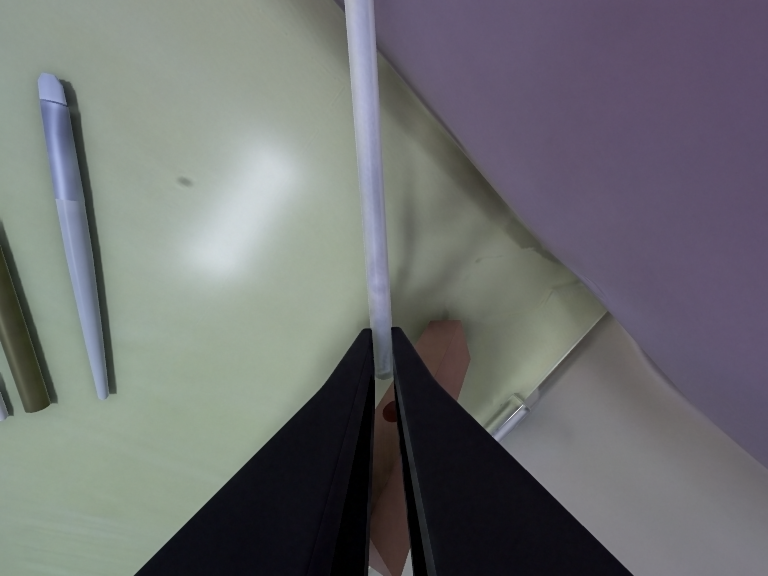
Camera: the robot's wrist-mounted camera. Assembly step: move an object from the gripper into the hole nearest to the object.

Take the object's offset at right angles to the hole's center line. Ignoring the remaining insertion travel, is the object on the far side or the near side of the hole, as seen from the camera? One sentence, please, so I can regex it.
It is on the near side.

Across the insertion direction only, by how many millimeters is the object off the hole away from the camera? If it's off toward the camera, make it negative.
-4.0 mm

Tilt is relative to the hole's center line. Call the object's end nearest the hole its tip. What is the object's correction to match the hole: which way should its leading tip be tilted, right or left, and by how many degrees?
Right, 16 degrees

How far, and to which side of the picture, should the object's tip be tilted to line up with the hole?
16° to the right

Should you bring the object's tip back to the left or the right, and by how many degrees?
The right, 16°

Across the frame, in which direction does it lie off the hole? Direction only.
right

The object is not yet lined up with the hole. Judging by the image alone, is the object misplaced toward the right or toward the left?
Toward the right
